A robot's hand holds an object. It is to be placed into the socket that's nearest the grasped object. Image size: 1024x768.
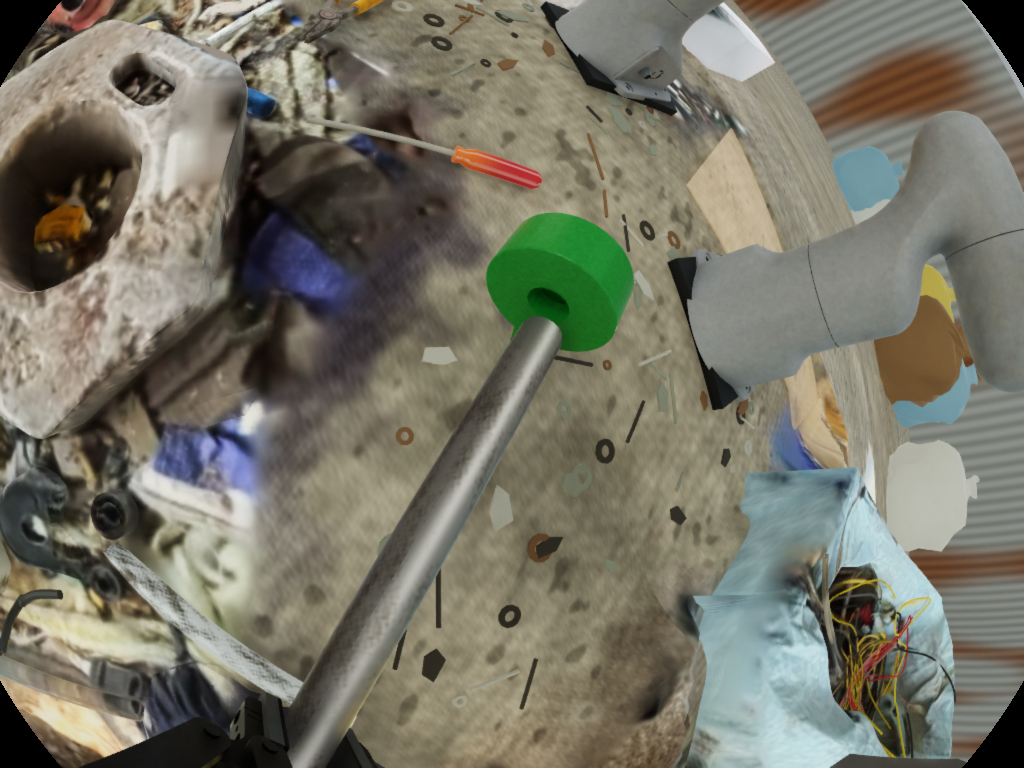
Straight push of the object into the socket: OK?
No. Tilt the object's tail end 5.6° away from the camera, pivoting on its leading end. Shift the object 5 mm left and 3 mm towards the camera. Then slide it straight in.
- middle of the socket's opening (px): (548, 304)
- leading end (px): (543, 331)
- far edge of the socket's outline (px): (541, 316)
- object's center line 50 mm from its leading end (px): (497, 411)
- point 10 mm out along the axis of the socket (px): (539, 318)
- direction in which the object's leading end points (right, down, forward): [0.43, -0.74, 0.51]
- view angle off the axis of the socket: 52.6°

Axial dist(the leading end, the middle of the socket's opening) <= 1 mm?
no
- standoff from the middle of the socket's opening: 14 mm
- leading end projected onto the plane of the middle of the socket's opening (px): (554, 312)
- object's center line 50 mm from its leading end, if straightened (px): (494, 415)
